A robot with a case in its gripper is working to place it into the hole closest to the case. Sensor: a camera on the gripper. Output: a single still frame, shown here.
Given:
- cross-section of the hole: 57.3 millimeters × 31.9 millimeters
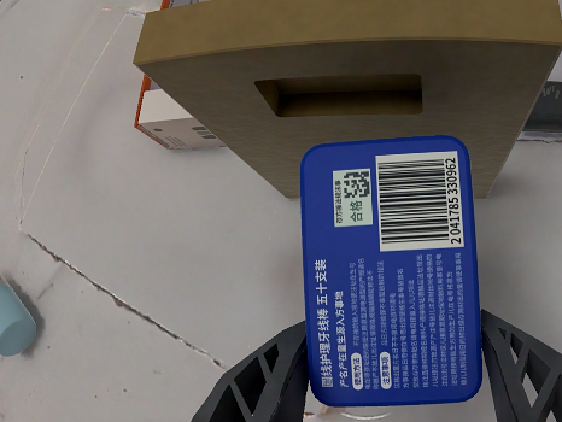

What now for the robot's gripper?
Tilt the case's tail end 4° left and 4° towards the camera, pivoting on its leading end. Shift the case 16.4 mm left and 5.0 mm towards the camera. Then push it straight in.
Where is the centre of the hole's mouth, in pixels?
(341, 96)
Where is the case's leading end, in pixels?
(385, 148)
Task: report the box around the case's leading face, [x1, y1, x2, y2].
[307, 131, 458, 163]
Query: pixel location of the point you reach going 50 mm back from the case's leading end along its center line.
(393, 290)
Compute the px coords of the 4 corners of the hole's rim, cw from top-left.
(250, 81), (422, 73), (422, 114), (277, 117)
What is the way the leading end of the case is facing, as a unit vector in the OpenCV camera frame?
[-0.05, -1.00, 0.07]
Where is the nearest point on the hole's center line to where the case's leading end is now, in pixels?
(339, 142)
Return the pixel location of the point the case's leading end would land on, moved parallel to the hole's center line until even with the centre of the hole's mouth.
(386, 104)
